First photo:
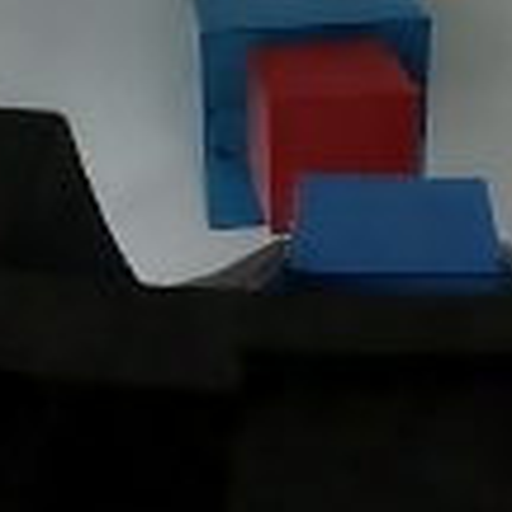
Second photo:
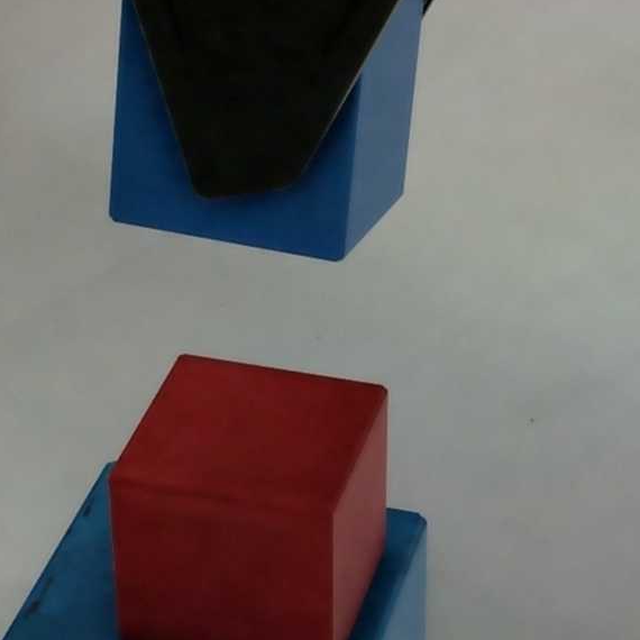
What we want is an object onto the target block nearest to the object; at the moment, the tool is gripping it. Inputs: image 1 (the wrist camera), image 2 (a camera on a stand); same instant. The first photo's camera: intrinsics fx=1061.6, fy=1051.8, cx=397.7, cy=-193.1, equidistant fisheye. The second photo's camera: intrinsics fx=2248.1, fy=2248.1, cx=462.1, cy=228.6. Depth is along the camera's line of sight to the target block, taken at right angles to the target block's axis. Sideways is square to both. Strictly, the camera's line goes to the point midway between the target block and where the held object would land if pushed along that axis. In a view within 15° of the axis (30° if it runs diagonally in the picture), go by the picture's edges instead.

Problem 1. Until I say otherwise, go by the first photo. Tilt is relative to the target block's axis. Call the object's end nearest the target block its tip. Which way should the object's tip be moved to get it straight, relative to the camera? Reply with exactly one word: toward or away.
toward

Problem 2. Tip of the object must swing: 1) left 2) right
1

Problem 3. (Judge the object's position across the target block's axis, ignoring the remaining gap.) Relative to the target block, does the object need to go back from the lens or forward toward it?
Back from the lens, 1.9 mm.

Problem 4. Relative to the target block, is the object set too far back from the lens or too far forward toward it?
Too far forward toward the lens, 1.9 mm.

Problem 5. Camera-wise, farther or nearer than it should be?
Nearer
